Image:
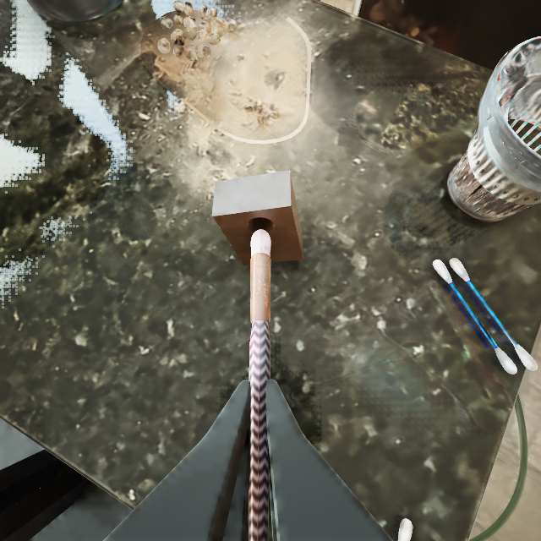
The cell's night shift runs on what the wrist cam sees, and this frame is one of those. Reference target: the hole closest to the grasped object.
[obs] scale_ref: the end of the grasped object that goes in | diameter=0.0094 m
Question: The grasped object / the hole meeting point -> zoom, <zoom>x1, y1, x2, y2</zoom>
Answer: <zoom>190, 210, 310, 330</zoom>
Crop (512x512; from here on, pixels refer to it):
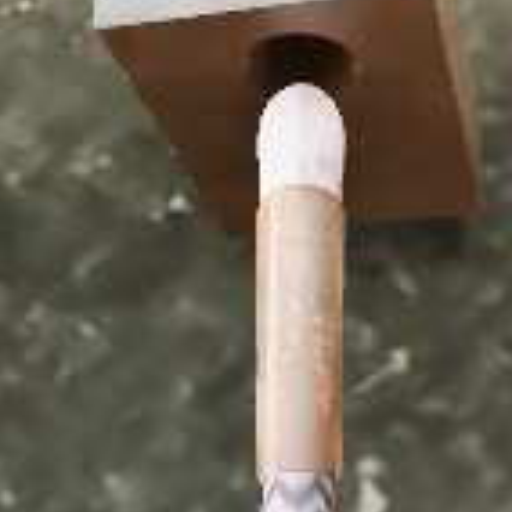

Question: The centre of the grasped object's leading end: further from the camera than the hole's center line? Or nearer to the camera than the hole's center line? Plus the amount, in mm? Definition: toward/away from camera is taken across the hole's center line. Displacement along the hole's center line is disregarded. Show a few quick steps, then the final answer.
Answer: Leading end at (302, 90), hole at (299, 69)
Gap along the axis ≈ 2.9 mm
Pushed straight in, it lands at (302, 70)
Its miss has a component of 0.9 px further from the camera
Scale that way ≈ 5.11 px/mm
Offset = 0.9 / 5.11 = 0.2 mm
Answer: further, 0.2 mm

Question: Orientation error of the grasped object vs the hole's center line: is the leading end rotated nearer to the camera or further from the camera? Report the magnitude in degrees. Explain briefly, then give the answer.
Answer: If it were straight, the grasped object would be seen about 56° from end-on
It's seen about 52° from end-on
Its back end leans 56 - 52 = 4° nearer to the camera, so its leading end points further from the camera
Answer: further, 4°
